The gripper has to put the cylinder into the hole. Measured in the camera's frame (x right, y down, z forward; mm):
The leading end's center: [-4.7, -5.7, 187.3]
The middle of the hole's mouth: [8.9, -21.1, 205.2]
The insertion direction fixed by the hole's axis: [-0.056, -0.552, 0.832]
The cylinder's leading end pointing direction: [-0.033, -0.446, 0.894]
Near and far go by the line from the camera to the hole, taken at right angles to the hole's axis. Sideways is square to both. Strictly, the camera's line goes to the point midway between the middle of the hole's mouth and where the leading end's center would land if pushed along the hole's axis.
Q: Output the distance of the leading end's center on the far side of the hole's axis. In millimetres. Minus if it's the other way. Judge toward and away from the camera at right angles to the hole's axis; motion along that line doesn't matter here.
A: 1

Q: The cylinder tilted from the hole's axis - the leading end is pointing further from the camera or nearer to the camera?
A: further

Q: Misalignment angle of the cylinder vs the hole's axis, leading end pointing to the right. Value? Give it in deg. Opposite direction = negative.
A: 0.4

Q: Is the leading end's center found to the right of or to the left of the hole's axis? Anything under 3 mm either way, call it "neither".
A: left
